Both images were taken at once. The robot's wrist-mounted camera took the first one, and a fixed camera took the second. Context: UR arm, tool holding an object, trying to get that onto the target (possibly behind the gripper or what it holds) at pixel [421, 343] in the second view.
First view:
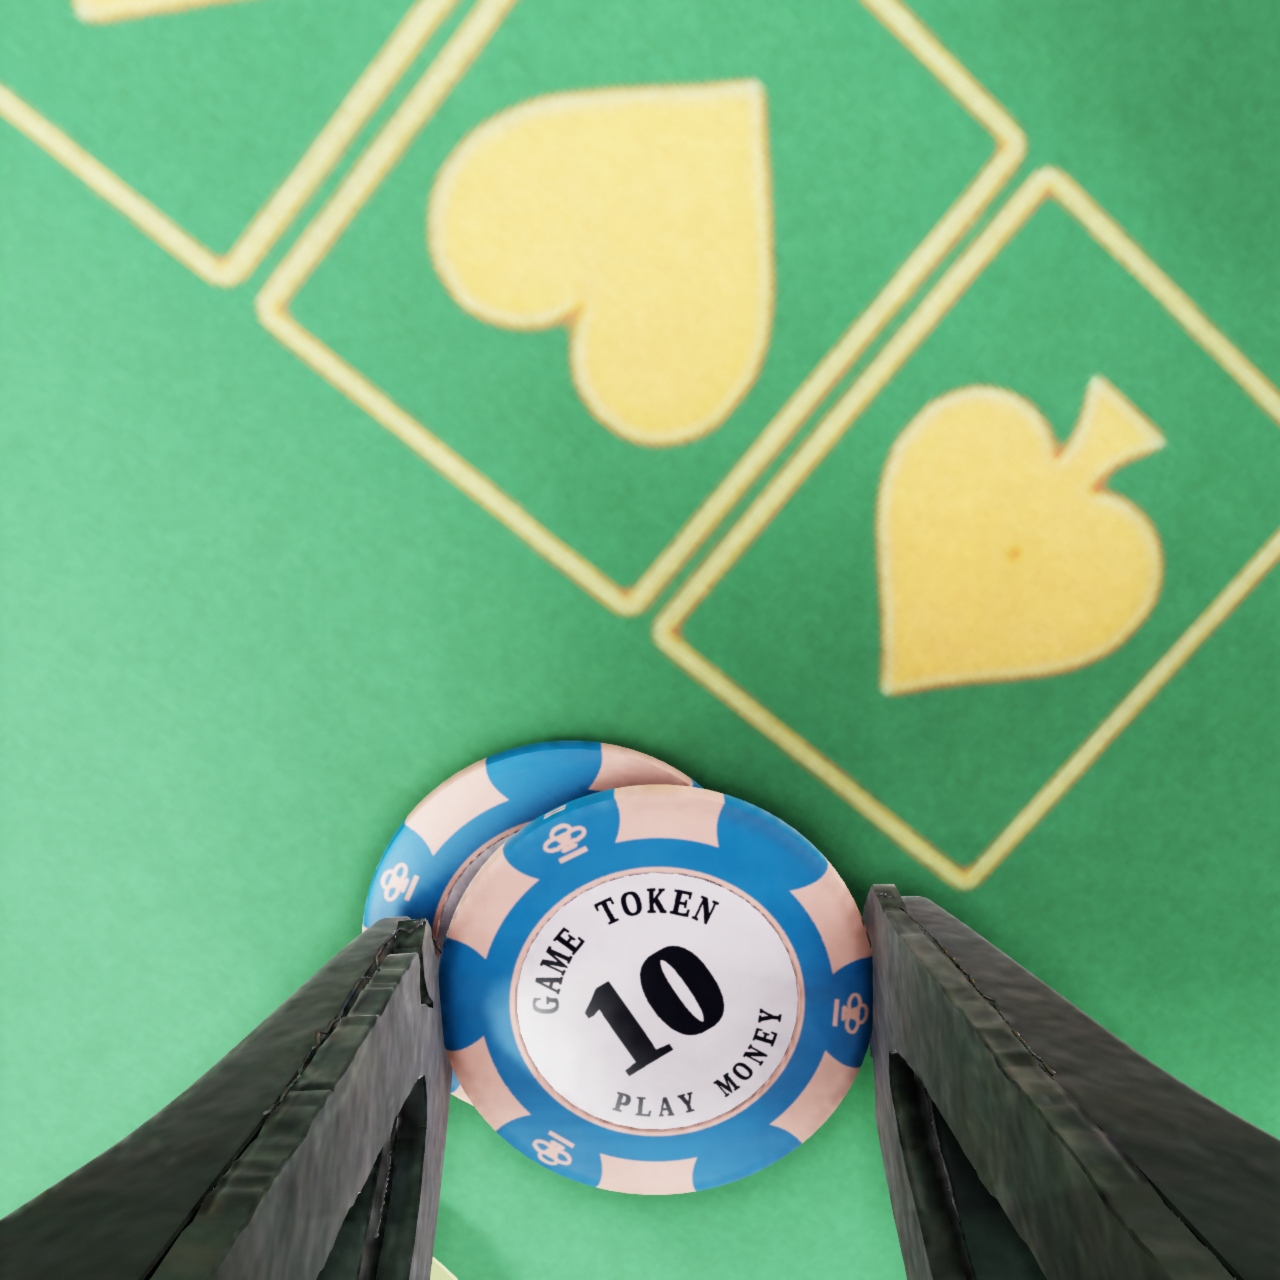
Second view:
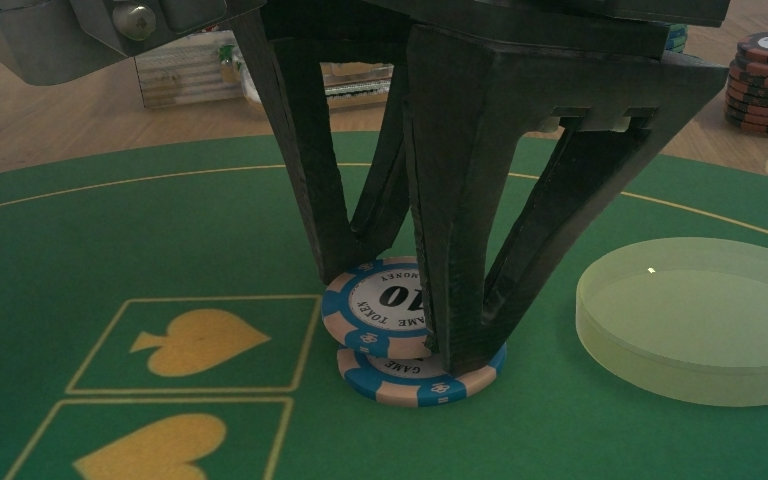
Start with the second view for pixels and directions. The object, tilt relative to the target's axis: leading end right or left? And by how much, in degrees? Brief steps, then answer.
Leading end at [404, 309]
10 mm back along its center line: [403, 274]
If it were straight, that would be at [401, 273]
The difference has a component of 1.5 px right
At about 4.25 px/mm, that's 1.5 / 4.25 = 0.4 mm
Its tail end leans asin(0.4 / 10) = 2° that way, so its leading end points left
Answer: left, 2 deg
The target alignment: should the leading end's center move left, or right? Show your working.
Leading end at [404, 309], target at [421, 343]
Gap along the axis ≈ 5.3 mm
Pushed straight on, it lands at [405, 327]
Its miss has a component of 14.1 px left
Scale that way ≈ 4.18 px/mm
Offset = 14.1 / 4.18 = 3.4 mm
Answer: right
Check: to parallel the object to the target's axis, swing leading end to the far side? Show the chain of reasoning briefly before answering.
If it were straight, the object would be seen about 59° from end-on
It's seen about 55° from end-on
Its tail end leans 59 - 55 = 4° to the near side, so its leading end points to the far side
Answer: no
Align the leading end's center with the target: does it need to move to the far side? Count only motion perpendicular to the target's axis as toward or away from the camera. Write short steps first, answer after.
The second view: leading end at [404, 309], target at [421, 343]
The first view: leading end at [656, 985], target at [569, 946]
Let g be the gap along the axis, d the offset away from the second view's camera, and s the offset to the right in the second view
s ≈ -3.4 mm
In the second view it looks 8.5 mm out along the axis: 0.83 g + 0.56 d + 0.01 s = 8.5
In the first view it looks 8.0 mm across the axis (right is positive): 0.82 d - 0.57 s = 8.0
Solving: g = 5.3 mm, d = 7.4 mm
Answer: no
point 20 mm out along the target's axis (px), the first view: [570, 1073]
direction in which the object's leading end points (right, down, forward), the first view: [-0.01, -0.19, 0.98]
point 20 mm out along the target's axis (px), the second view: [416, 269]
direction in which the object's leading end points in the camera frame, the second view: [0.04, 0.86, 0.50]
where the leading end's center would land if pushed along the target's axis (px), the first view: [651, 957]
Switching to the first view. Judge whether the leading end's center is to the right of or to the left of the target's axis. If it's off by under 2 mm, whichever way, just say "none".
right
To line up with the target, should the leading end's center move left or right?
left
